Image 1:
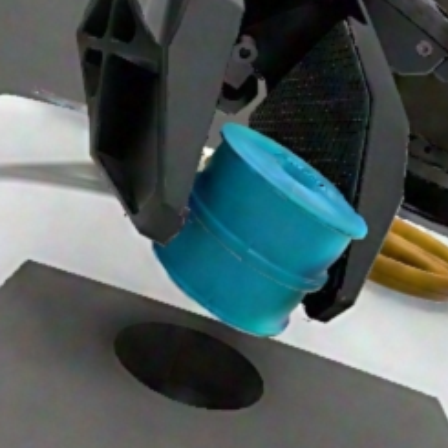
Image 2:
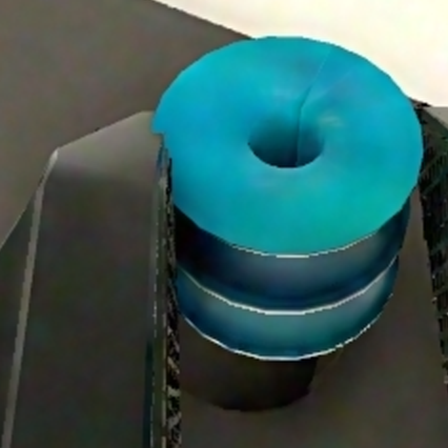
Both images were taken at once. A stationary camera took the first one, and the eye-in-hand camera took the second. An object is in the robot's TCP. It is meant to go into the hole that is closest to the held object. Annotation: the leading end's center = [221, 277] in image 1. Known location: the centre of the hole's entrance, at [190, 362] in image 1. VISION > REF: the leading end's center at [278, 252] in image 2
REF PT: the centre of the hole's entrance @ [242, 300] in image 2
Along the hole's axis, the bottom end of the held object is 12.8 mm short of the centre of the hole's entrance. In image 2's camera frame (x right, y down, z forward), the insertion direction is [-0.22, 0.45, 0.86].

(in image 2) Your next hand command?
Tilt the object's top 13° to the right and 11° toward the bottom of the picture, pivoting on its leading end. Then slide it straight in.
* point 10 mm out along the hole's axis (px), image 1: [214, 296]
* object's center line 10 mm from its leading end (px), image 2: [283, 184]
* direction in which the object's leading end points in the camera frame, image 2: [0.00, 0.62, 0.78]
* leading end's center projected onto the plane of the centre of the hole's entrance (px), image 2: [242, 300]
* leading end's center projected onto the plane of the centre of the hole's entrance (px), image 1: [190, 362]
